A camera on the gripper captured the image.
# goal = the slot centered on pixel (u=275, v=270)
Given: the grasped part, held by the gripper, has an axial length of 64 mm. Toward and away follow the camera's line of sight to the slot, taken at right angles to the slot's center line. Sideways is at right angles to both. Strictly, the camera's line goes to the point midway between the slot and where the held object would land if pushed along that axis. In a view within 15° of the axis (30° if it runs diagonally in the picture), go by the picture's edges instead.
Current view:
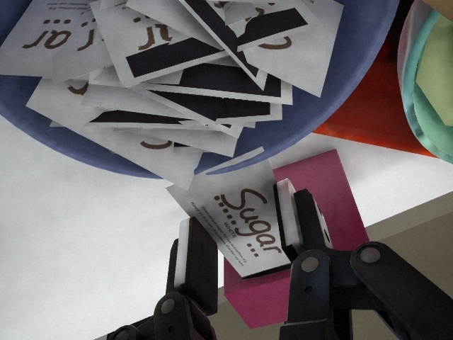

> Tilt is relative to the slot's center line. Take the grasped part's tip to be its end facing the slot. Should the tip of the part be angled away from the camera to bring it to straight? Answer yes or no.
yes
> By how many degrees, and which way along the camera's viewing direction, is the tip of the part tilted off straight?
4° toward the camera
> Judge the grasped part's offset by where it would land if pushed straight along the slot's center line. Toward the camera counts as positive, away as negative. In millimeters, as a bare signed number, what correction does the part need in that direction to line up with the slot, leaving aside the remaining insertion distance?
-6.8
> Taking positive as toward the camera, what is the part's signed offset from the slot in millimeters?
+6.8 mm
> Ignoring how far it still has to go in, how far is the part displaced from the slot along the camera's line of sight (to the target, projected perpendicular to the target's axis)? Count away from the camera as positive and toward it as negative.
-6.8 mm
